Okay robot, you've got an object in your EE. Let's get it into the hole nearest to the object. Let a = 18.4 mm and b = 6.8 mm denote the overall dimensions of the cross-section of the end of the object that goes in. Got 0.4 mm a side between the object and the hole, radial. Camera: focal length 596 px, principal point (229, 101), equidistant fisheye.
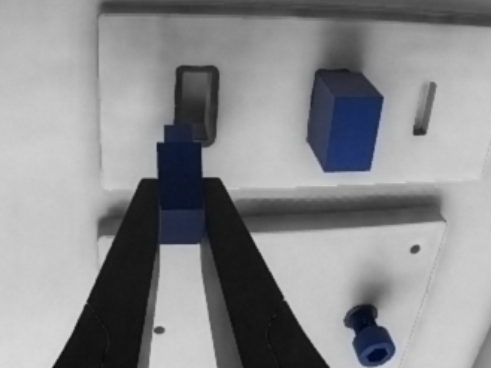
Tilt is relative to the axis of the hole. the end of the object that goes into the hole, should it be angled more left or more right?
left
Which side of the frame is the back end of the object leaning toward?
Left
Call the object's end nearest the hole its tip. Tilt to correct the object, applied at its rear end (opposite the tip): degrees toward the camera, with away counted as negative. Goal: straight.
4°
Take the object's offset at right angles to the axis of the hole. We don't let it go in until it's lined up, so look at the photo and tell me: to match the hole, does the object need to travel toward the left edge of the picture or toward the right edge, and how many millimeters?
Toward the right edge, 6.5 mm
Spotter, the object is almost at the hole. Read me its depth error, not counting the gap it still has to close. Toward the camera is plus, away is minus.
-7.3 mm
